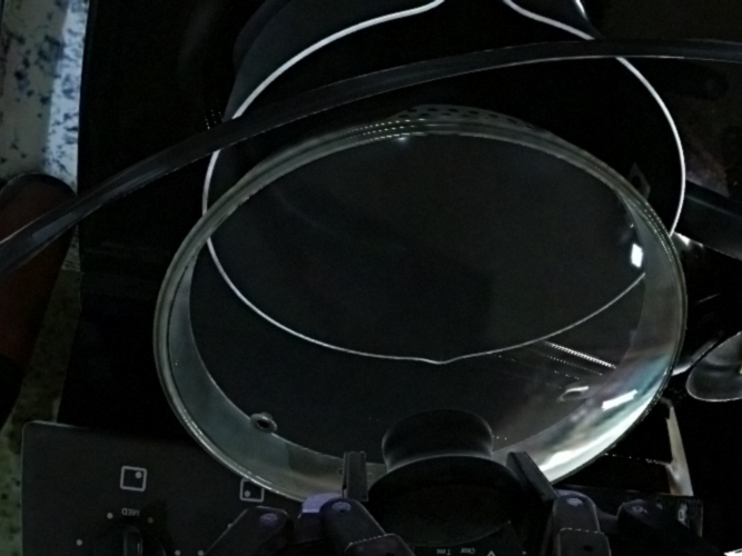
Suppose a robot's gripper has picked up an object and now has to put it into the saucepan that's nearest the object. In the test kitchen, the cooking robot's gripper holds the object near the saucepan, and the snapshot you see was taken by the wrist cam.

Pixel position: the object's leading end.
(423, 341)
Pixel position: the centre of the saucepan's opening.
(455, 239)
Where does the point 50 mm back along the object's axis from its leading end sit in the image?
(436, 440)
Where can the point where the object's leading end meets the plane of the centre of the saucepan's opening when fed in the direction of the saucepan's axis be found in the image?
(414, 275)
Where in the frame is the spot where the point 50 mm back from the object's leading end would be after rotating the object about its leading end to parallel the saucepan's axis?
(437, 455)
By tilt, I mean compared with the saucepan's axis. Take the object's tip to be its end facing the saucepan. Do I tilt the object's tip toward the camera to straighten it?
Yes.
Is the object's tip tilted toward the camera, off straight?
No.
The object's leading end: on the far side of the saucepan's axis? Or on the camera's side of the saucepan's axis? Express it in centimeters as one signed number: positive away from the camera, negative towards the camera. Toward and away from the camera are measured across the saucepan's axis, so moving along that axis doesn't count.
1.96
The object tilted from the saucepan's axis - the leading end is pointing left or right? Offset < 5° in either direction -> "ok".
ok
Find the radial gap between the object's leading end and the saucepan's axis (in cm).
2.84 cm
